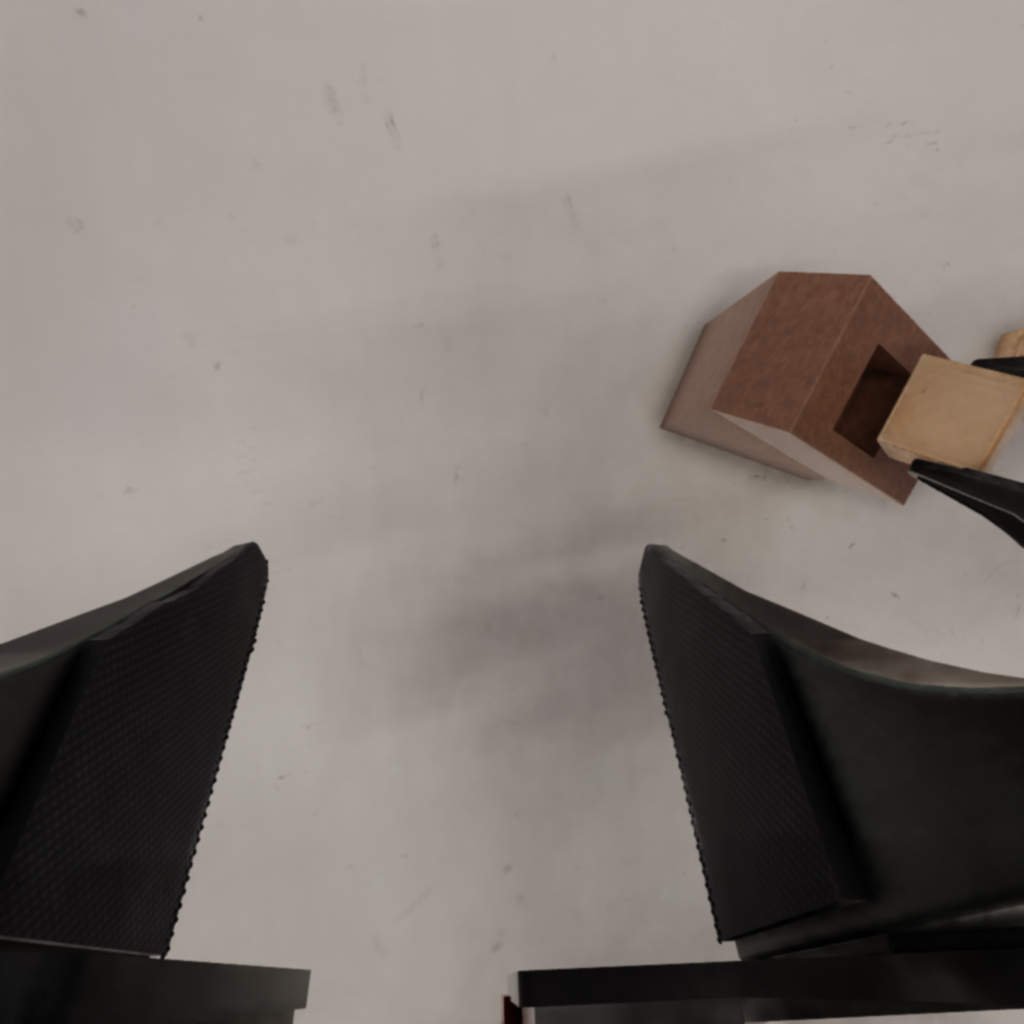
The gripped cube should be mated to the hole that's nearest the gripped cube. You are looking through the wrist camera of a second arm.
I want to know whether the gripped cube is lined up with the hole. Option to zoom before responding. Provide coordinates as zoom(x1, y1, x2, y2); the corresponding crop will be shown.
zoom(734, 280, 1024, 570)
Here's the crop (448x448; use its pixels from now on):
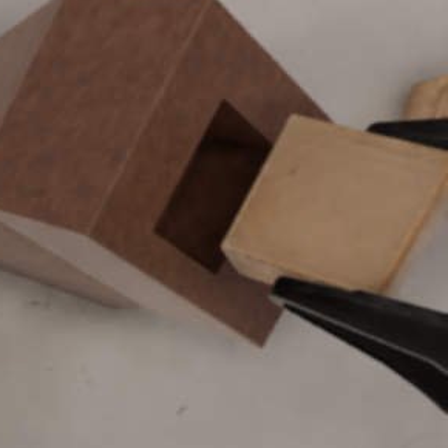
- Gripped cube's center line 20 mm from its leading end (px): (363, 228)
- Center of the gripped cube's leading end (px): (261, 198)

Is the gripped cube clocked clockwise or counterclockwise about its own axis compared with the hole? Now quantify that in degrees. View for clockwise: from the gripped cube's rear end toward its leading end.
2° counterclockwise
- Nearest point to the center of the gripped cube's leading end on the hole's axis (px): (265, 201)
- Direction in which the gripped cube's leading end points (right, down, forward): [-0.69, -0.41, 0.59]

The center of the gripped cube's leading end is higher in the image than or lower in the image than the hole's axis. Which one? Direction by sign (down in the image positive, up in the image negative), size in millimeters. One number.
-0.5

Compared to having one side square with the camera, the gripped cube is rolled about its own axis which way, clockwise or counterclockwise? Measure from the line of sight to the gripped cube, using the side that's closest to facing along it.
Clockwise
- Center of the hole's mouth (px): (219, 191)

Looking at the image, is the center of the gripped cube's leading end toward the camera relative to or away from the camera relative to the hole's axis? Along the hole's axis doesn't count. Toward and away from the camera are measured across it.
Toward

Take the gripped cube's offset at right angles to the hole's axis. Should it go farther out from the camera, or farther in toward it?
Farther out from the camera, 1.9 mm.
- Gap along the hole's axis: 11.0 mm

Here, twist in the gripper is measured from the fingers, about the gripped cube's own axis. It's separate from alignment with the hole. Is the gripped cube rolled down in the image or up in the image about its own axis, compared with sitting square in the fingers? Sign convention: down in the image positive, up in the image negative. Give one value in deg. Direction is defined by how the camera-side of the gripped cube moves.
+1

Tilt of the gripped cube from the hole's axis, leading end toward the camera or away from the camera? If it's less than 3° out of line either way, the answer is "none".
Toward

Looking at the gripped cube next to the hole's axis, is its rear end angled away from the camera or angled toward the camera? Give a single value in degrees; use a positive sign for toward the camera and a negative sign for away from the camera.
-18
